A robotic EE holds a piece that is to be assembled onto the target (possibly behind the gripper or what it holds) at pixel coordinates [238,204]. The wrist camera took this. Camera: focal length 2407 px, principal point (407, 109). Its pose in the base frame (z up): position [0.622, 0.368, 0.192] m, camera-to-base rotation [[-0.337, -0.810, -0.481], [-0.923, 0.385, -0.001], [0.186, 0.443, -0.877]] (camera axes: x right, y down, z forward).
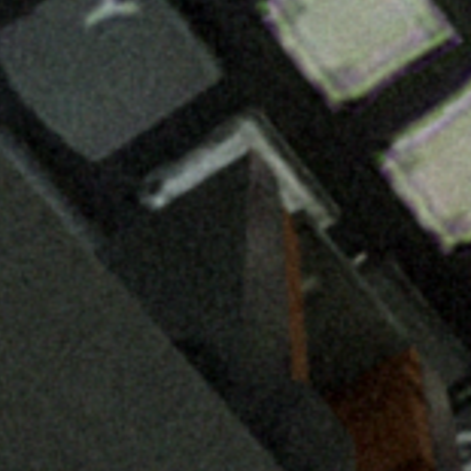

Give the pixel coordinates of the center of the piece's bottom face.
(280, 322)
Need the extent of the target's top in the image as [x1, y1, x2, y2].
[132, 107, 342, 297]
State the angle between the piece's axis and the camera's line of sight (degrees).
32
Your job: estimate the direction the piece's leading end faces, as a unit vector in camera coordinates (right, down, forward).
[-0.07, -0.46, 0.89]
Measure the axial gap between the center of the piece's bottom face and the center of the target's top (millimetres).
25.2
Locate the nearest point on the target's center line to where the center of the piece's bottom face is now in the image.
(277, 354)
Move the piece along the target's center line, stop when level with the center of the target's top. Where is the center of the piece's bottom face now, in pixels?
(240, 175)
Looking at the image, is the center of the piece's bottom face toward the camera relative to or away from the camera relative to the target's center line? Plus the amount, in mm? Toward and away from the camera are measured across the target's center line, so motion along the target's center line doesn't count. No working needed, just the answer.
2.8 mm toward
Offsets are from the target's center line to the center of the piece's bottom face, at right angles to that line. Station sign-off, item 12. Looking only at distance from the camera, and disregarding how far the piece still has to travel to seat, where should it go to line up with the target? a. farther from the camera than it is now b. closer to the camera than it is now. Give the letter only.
a
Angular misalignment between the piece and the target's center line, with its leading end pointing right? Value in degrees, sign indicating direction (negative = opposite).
7
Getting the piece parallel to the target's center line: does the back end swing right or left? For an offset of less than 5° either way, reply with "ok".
Right
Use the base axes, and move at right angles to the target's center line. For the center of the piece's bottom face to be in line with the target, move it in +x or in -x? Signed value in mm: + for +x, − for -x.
-2.7
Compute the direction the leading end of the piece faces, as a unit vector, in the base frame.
[-0.03, -0.11, -0.99]
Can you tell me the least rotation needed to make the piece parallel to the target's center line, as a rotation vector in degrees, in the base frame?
[7, -2, 0]
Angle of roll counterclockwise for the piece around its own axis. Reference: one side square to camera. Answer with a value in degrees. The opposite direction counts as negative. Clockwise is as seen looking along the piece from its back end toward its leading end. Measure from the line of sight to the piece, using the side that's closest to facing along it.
33
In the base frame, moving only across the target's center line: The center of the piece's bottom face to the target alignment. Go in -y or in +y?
+y
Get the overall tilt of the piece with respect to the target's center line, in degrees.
7
